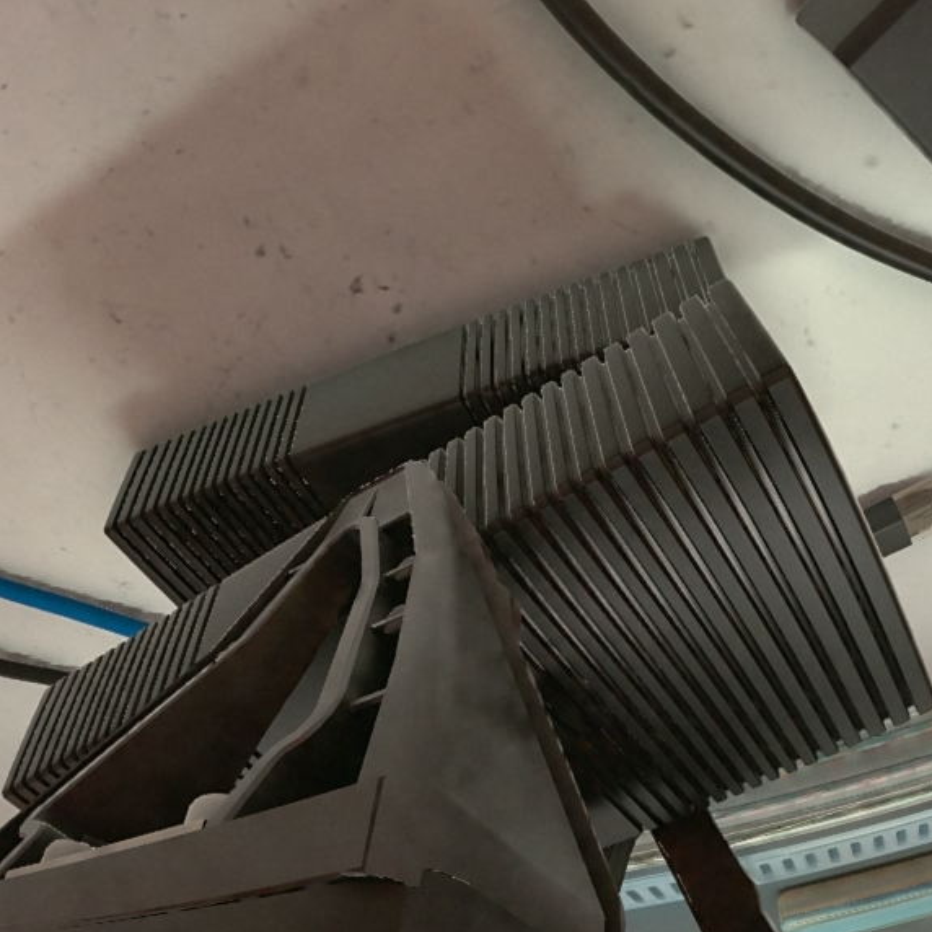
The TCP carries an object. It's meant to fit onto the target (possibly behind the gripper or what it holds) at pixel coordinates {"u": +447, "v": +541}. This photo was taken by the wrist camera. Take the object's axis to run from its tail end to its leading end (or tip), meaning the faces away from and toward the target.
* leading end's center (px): (438, 653)
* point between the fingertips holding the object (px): (526, 639)
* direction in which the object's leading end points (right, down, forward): [0.01, -0.59, 0.81]
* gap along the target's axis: 38.4 mm
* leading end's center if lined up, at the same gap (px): (437, 697)
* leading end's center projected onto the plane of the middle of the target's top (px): (449, 494)
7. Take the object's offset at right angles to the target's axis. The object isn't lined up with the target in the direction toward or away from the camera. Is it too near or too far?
Too near
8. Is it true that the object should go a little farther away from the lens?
Yes
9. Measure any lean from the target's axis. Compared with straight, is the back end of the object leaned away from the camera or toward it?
Toward the camera
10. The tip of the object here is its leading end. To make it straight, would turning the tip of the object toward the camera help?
Yes
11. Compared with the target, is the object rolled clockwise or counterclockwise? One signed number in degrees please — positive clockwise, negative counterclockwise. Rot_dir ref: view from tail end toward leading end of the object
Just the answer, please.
-10
